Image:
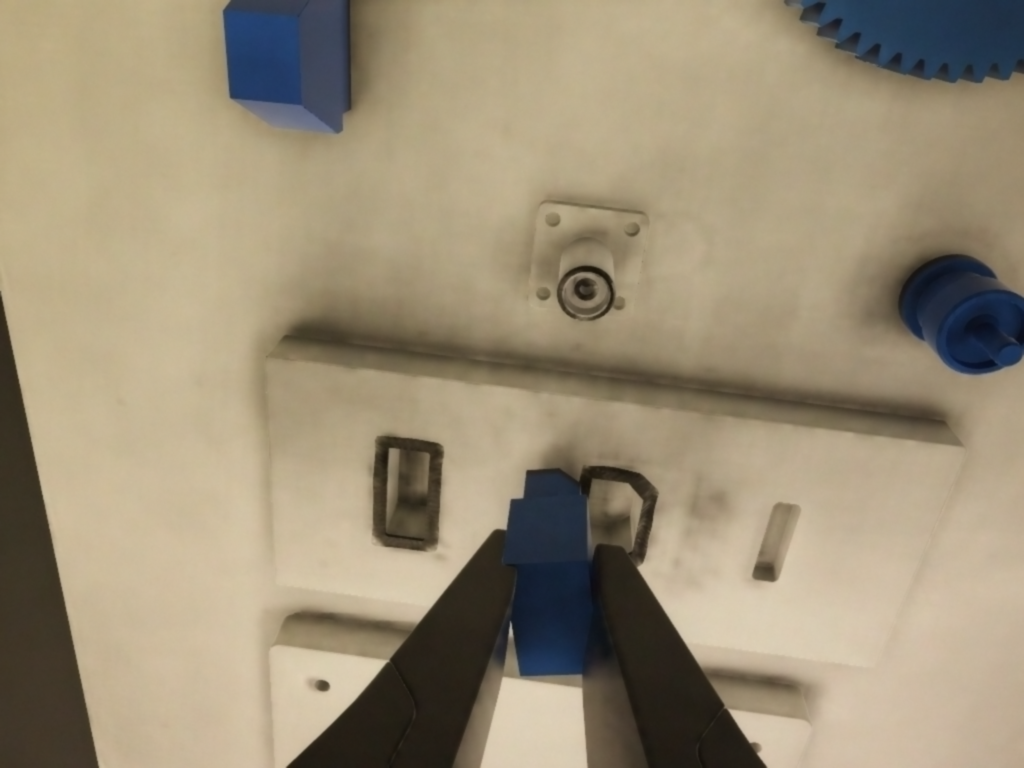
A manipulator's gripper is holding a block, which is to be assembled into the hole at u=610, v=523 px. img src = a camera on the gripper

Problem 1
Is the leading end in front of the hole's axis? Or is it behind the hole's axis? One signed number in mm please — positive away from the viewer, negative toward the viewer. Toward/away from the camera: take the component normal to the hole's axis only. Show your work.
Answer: Leading end at [557, 511], hole at [610, 523]
Gap along the axis ≈ 3.4 mm
Pushed straight in, it lands at [558, 499]
Its miss has a component of 22.4 px toward the viewer
Scale that way ≈ 4.65 px/mm
Offset = 22.4 / 4.65 = 4.8 mm
Answer: -4.8
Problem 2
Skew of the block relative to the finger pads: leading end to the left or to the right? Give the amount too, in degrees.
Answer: 0°
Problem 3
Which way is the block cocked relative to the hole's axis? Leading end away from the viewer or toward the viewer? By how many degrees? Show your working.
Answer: If it were straight, the block would be seen about 36° from end-on
It's seen about 36° from end-on
Its rear end leans 36 - 36 = 0°
Answer: 0°
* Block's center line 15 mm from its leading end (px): [554, 568]
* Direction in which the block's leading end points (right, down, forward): [0.08, -0.45, 0.89]
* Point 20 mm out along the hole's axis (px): [613, 602]
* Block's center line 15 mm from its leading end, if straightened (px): [553, 568]
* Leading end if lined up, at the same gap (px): [610, 535]
